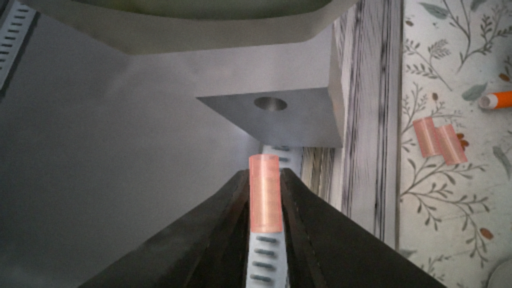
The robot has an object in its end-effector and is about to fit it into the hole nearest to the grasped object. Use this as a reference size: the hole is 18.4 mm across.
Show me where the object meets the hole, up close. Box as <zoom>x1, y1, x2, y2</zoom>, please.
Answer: <zoom>180, 50, 400, 270</zoom>
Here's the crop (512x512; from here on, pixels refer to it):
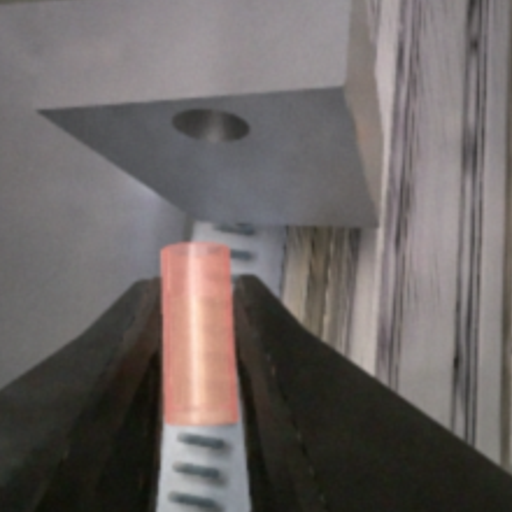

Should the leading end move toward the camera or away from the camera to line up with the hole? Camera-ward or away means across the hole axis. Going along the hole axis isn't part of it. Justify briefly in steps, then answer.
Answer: Leading end at x=195, y=250, hole at x=210, y=126
Gap along the axis ≈ 30.1 mm
Pushed straight in, it lands at x=211, y=122
Its miss has a component of 3.9 px toward the camera
Scale that way ≈ 1.74 px/mm
Offset = 3.9 / 1.74 = 2.2 mm
Answer: Away

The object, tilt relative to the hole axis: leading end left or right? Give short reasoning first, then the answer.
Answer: Leading end at x=195, y=250
30 mm back along its center line: x=200, y=395
If it were straight, that would be at x=176, y=393
The difference has a component of 23.4 px right
At about 4.92 px/mm, that's 23.4 / 4.92 = 4.8 mm
Its back end leans asin(4.8 / 30) = 9° that way, so its leading end points left
Answer: Left

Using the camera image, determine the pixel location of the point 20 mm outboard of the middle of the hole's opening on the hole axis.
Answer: x=200, y=208

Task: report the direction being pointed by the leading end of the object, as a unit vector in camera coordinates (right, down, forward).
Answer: [-0.02, -0.96, 0.28]
